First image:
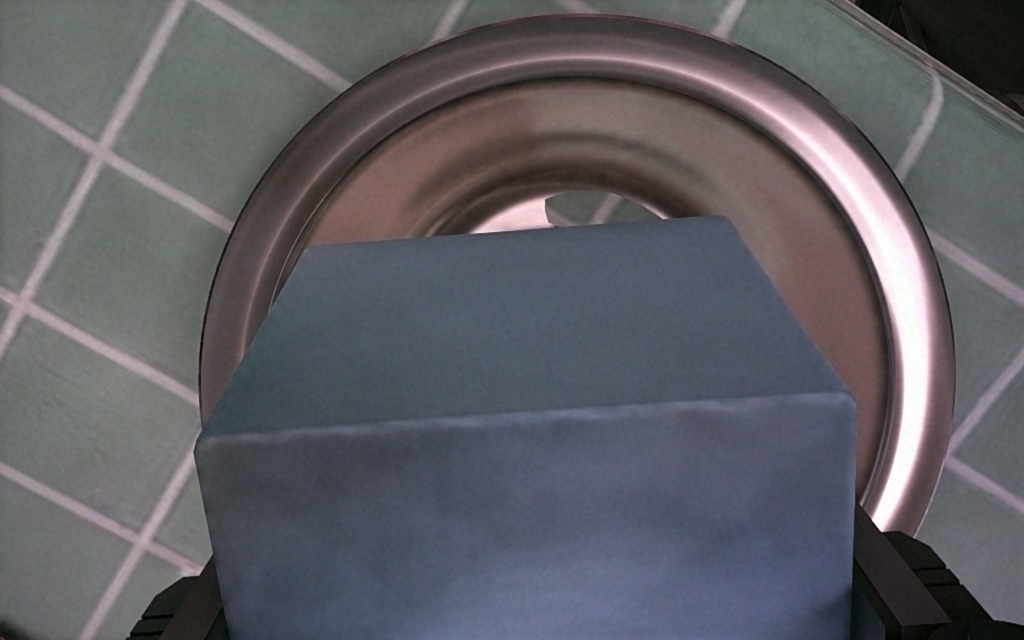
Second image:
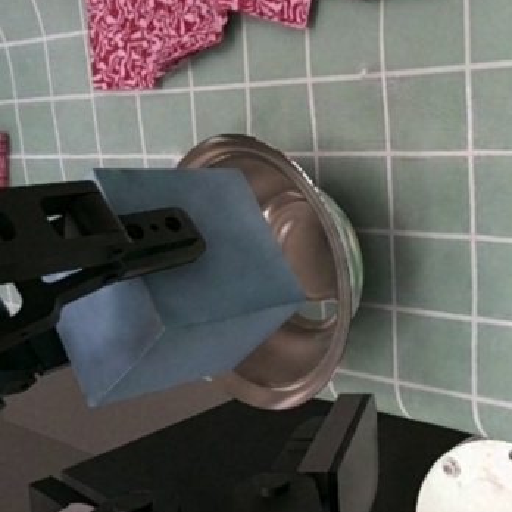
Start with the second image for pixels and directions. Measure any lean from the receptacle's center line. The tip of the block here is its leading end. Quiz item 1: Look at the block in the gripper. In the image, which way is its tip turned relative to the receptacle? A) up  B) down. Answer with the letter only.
B
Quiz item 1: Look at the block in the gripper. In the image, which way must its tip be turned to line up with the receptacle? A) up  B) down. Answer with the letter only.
A
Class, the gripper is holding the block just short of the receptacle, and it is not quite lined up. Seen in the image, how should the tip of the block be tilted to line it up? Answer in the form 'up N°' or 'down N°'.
up 5°
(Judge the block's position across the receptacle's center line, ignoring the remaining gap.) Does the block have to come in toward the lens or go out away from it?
out
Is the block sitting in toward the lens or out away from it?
in
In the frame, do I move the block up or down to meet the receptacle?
down
